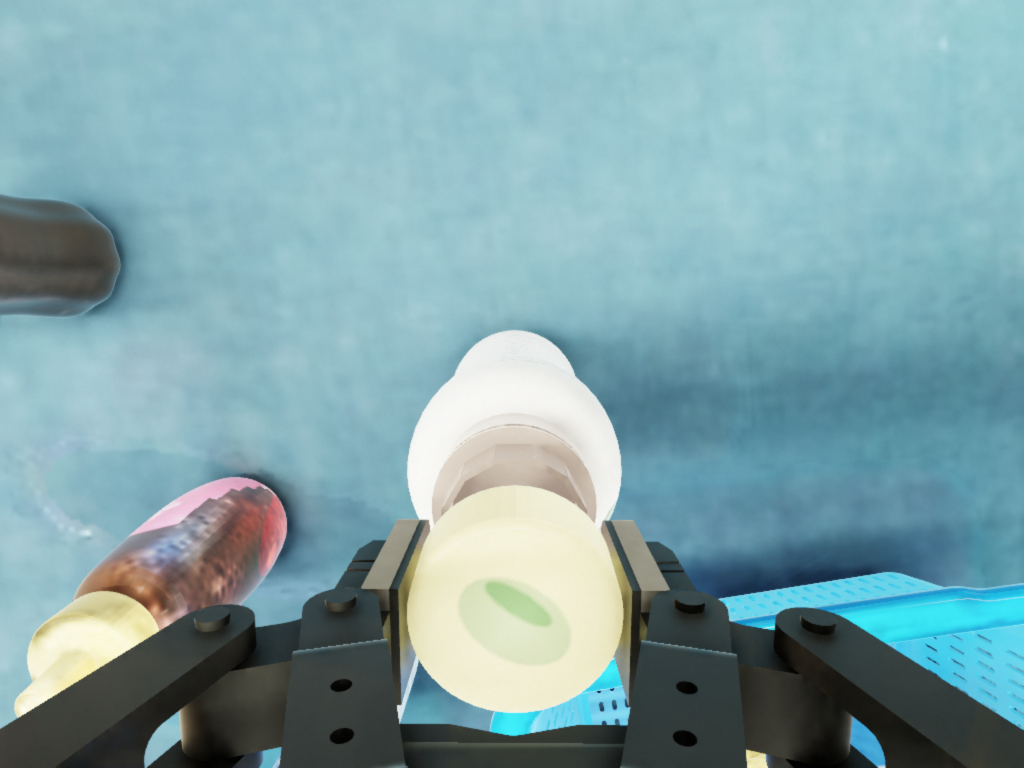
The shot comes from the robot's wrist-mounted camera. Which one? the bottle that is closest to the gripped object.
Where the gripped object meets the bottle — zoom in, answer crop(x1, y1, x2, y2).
crop(340, 330, 720, 710)
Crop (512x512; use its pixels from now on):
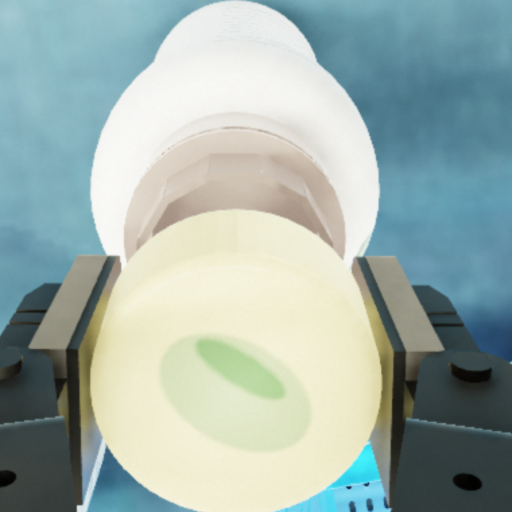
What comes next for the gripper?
Swing the gripped object's back end 5° to the near side, pivoting on its leading end. Move the gripped object 4 mm to the near side. Then guide it straight on.
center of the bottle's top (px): (235, 267)
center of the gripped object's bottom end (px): (235, 327)
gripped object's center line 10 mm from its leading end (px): (235, 362)
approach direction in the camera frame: [0.01, -0.14, 0.99]
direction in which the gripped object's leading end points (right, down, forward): [0.01, -0.22, 0.97]
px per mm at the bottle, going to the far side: 5.6
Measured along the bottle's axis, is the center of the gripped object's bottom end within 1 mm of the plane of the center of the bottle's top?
no
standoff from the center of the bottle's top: 15 mm
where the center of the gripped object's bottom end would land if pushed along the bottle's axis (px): (236, 291)
